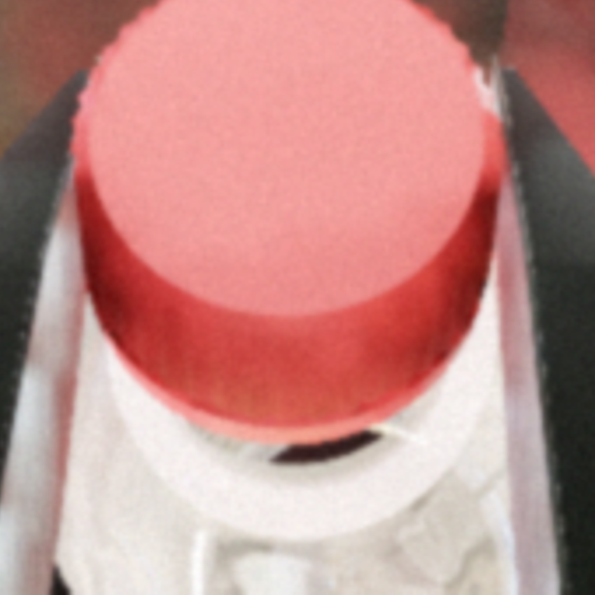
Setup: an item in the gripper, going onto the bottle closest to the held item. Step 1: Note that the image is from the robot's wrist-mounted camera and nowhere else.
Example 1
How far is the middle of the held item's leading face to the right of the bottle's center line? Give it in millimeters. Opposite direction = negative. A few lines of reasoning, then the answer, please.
Leading end at (286, 246), bottle at (300, 326)
Gap along the axis ≈ 16.8 mm
Pushed straight on, it lands at (298, 299)
Its miss has a component of 2.2 px to the left
Scale that way ≈ 11.99 px/mm
Offset = 2.2 / 11.99 = 0.2 mm
=> -0.2
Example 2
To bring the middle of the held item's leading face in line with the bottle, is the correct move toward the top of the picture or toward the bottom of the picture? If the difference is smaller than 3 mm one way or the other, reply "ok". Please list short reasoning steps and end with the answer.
Leading end at (286, 246), bottle at (300, 326)
Gap along the axis ≈ 16.8 mm
Pushed straight on, it lands at (298, 299)
Its miss has a component of 27.1 px toward the top of the picture
Scale that way ≈ 12.18 px/mm
Offset = 27.1 / 12.18 = 2.2 mm
=> ok
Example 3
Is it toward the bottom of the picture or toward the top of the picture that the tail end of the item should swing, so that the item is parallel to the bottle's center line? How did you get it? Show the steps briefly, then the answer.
Leading end at (286, 246)
10 mm back along its center line: (286, 182)
If it were straight, that would be at (278, 209)
The difference has a component of 27.6 px toward the top of the picture
At about 13.73 px/mm, that's 27.6 / 13.73 = 2.0 mm
Its tail end leans asin(2.0 / 10) = 12° that way, so its leading end points toward the bottom of the picture
=> Down
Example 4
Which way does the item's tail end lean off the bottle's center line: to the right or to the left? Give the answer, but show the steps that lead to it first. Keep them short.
Leading end at (286, 246)
10 mm back along its center line: (286, 182)
If it were straight, that would be at (278, 209)
The difference has a component of 7.5 px to the right
At about 13.92 px/mm, that's 7.5 / 13.92 = 0.5 mm
Its tail end leans asin(0.5 / 10) = 3° that way, so its leading end points to the left
=> Right
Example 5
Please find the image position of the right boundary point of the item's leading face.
(487, 248)
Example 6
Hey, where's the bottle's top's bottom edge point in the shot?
(300, 537)
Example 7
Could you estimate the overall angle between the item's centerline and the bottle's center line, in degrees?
12°
